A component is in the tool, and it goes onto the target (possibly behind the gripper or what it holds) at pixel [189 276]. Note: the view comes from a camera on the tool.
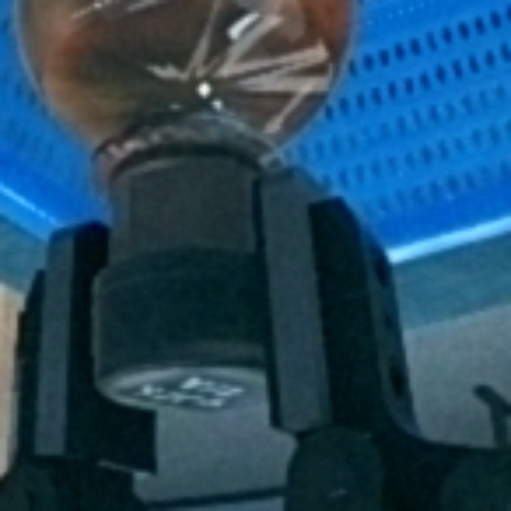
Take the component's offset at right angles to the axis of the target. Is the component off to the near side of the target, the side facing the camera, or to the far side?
near
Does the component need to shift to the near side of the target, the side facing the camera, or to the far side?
far
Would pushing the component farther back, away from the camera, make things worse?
No
